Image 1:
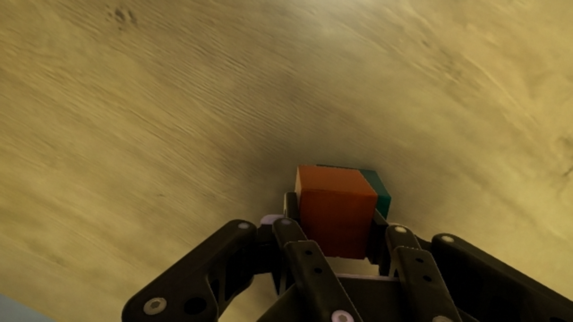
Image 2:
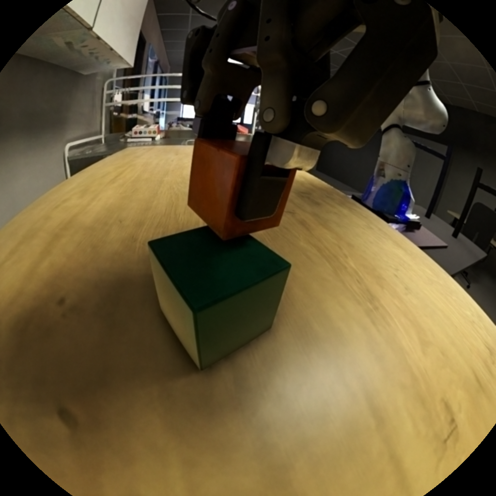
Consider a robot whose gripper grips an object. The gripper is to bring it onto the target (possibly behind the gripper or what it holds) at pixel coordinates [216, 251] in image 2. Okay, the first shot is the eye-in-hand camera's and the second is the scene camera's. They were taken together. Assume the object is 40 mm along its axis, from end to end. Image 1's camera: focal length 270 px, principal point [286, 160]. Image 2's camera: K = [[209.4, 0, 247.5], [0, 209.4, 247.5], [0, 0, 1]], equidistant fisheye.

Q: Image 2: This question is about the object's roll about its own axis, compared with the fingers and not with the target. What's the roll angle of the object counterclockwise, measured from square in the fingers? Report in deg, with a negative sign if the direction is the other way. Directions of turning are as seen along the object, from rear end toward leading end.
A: -1

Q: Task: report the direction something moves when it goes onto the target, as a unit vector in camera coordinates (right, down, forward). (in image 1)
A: [0.09, -0.32, 0.94]

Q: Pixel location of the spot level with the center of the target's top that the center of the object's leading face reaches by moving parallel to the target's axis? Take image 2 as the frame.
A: [231, 223]

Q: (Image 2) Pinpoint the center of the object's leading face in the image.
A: [232, 215]

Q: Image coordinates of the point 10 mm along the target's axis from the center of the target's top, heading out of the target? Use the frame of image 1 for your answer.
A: [350, 233]

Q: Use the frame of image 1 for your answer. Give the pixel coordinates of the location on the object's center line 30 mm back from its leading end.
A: [331, 216]

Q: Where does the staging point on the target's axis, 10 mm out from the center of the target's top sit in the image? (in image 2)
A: [217, 232]

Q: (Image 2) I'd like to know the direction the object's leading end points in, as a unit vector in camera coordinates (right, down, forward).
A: [-0.21, 0.80, 0.57]

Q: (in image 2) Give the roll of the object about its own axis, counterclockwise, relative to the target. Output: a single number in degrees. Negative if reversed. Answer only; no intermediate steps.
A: 0

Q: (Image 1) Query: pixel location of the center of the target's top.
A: [348, 225]

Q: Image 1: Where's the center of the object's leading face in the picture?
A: [324, 194]

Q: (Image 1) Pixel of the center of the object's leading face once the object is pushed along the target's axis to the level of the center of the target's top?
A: [323, 191]

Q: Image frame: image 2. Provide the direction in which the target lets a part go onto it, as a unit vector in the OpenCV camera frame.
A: [-0.13, 0.83, 0.54]

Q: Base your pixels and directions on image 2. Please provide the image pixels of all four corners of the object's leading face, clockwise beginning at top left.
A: [186, 205], [238, 198], [279, 227], [223, 241]

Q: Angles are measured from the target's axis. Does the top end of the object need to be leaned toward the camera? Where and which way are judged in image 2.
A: No

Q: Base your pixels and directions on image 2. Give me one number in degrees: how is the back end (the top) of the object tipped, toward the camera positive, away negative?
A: +3°

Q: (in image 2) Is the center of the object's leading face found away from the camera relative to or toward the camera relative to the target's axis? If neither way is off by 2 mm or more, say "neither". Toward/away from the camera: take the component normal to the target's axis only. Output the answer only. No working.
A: away

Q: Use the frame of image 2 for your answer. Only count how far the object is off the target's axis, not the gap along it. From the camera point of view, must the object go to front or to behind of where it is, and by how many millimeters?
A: To front, 30.2 mm

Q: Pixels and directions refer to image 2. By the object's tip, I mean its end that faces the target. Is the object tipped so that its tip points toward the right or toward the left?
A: Its tip points toward the left.

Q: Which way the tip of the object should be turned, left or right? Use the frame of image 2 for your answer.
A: It should be turned to the right.
